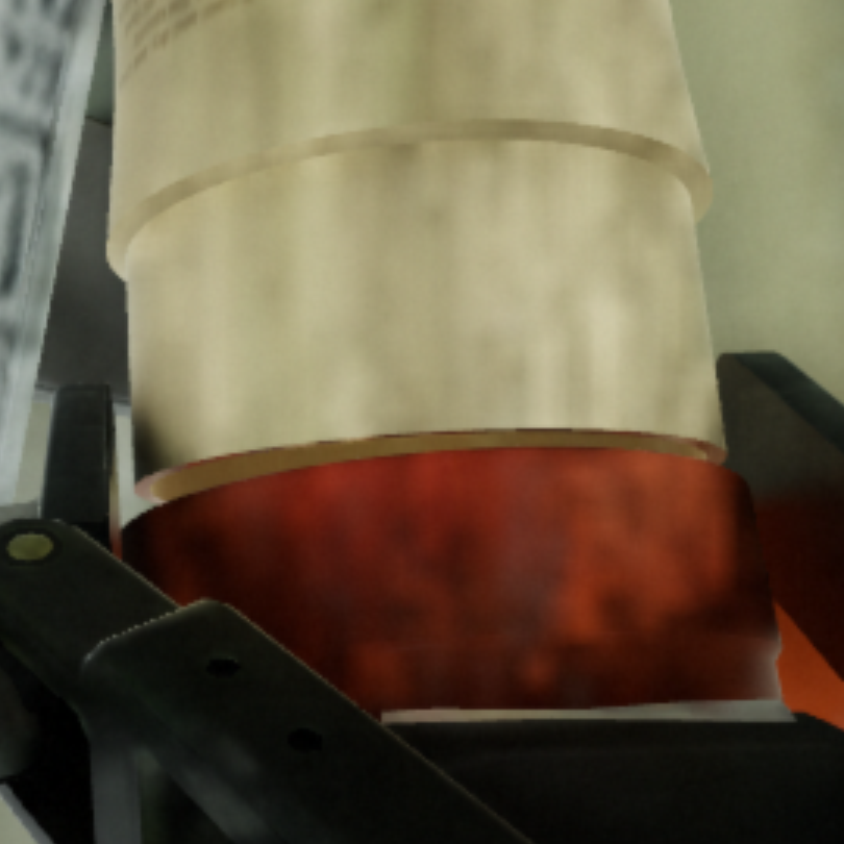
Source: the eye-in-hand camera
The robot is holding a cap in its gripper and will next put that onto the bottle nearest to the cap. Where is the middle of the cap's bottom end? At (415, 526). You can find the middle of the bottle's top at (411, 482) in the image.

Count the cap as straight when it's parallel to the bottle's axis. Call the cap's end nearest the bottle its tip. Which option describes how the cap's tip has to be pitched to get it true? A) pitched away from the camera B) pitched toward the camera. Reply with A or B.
B
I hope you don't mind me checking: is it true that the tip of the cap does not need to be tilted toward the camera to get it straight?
No
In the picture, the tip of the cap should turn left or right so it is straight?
right
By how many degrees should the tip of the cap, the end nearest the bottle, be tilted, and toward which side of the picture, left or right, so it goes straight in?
2° to the right
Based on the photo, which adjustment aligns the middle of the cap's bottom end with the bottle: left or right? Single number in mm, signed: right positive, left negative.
0.0
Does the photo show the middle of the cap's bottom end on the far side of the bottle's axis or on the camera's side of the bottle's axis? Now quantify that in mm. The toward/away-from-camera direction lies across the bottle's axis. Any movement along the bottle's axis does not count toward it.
Can't tell exactly from this view: somewhere between 0.0 mm and 12.0 mm to the far side. I'd look again from closer, or from another side.
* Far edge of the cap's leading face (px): (420, 574)
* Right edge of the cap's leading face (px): (748, 498)
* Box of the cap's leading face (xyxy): [115, 445, 747, 578]
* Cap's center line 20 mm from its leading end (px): (435, 692)
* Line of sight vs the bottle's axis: 82°
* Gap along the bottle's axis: 4.8 mm
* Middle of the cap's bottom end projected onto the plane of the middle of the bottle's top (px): (412, 487)
